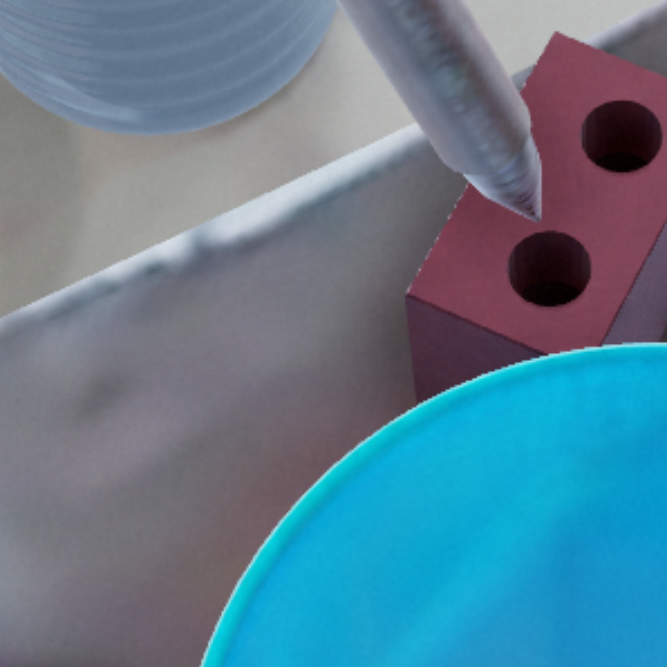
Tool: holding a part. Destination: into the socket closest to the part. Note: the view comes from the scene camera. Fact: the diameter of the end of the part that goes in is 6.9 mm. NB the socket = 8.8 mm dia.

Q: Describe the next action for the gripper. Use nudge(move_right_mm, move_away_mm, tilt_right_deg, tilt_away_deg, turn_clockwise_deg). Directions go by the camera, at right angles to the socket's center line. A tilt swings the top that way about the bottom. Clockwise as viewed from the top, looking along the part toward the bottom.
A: nudge(1.1, -1.5, 14, 2, 0)
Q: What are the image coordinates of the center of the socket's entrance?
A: [549, 268]
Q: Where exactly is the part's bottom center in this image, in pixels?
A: [537, 217]
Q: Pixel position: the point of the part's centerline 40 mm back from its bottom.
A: [424, 38]
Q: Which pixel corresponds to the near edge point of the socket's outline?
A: [550, 307]
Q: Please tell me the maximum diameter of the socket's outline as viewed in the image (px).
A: 85 px
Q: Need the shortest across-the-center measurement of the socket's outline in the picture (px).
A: 75 px
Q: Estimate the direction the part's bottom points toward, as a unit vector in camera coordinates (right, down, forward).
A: [0.21, 0.43, 0.88]
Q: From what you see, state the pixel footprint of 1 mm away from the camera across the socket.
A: 8.6
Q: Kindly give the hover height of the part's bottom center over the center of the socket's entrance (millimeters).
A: 9 mm
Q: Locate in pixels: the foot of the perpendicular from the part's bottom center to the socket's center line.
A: [548, 230]
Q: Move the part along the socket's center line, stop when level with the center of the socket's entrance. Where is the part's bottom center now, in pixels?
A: [538, 256]
